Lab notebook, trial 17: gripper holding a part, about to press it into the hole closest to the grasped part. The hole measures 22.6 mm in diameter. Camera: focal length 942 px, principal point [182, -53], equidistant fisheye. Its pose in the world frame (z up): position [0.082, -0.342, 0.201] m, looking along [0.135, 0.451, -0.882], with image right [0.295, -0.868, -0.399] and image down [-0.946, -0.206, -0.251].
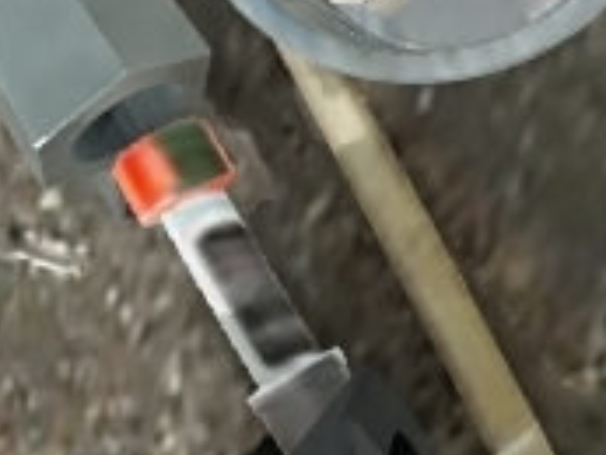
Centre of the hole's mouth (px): [126, 124]
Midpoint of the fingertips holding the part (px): [337, 426]
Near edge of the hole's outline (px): [112, 105]
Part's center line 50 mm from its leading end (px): [292, 372]
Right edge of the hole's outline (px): [179, 88]
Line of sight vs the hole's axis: 70.2°
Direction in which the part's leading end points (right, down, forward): [-0.49, -0.78, 0.39]
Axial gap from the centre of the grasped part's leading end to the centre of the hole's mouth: 2.1 mm
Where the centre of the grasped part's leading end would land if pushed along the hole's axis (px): [150, 133]
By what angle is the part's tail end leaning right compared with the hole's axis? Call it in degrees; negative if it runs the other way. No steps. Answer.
-4.4
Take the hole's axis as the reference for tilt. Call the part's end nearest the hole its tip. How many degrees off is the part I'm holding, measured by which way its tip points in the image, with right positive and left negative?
4.4°
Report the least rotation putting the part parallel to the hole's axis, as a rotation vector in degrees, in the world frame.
[-2, 2, 6]
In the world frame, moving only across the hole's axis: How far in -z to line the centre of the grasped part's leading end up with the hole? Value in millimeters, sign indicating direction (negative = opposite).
-12.2
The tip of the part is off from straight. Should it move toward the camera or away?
away
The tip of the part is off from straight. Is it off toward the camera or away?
toward
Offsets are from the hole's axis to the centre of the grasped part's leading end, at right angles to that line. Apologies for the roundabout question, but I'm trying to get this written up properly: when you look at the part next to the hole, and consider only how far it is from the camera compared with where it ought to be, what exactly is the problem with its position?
It's too far from the camera
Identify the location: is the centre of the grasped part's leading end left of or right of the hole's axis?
Right
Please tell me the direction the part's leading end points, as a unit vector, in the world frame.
[0.65, 0.76, 0.05]
